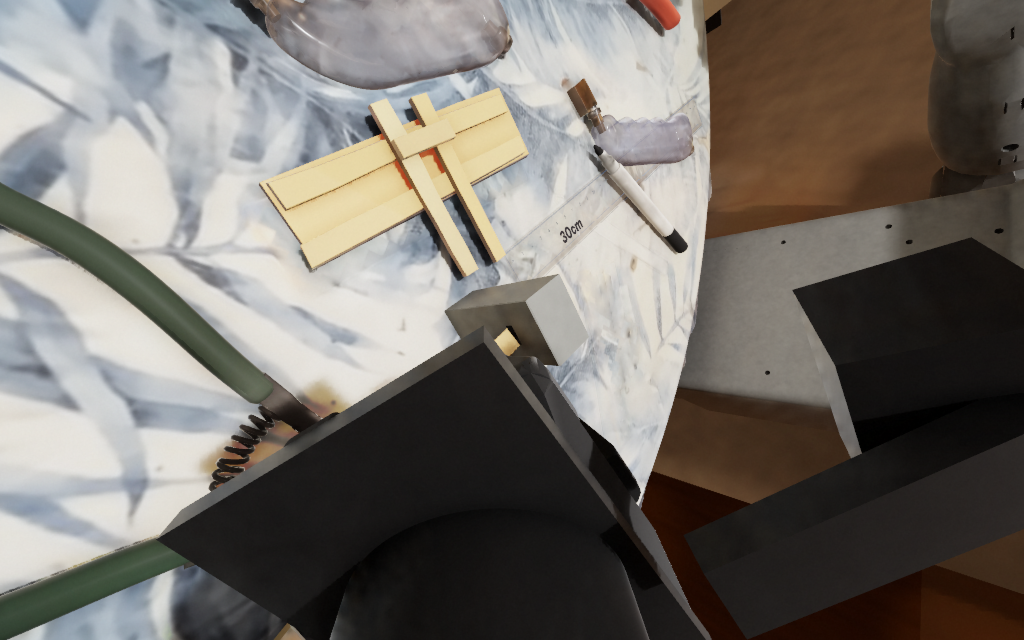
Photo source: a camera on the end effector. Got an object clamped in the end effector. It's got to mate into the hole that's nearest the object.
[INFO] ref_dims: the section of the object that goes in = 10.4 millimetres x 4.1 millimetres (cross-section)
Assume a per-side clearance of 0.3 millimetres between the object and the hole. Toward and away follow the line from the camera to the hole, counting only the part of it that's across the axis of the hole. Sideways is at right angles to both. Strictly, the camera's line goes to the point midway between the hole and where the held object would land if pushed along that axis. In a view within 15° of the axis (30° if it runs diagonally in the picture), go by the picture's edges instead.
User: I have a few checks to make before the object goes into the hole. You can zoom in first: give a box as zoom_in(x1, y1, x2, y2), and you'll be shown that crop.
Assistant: zoom_in(460, 290, 560, 390)
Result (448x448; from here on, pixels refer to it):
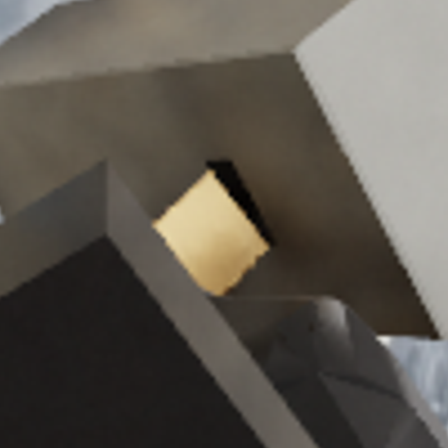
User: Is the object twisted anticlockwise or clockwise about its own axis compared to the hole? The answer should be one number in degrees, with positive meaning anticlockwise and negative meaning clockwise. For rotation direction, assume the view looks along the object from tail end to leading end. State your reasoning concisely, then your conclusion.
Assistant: Across its leading end, its midline runs from (206, 174) to (272, 245)
Matched to the hole, that would run from (213, 172) to (264, 246)
So it's rolled about 20° anticlockwise
=> +20
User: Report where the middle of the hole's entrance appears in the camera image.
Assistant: (241, 203)
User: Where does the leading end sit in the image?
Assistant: (239, 210)
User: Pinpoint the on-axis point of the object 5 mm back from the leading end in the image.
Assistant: (207, 241)
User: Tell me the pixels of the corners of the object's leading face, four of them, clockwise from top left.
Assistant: (200, 178), (212, 169), (278, 242), (265, 249)
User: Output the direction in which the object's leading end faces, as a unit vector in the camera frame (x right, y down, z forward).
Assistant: [0.67, -0.63, 0.40]
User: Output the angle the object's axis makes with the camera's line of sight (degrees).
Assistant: 68 degrees
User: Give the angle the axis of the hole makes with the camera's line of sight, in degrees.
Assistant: 60 degrees
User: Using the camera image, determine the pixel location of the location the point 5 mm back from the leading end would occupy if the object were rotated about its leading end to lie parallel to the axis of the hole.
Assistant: (207, 237)
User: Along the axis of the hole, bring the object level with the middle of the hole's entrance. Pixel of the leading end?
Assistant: (244, 205)
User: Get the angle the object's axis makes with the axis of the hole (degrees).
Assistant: 9 degrees
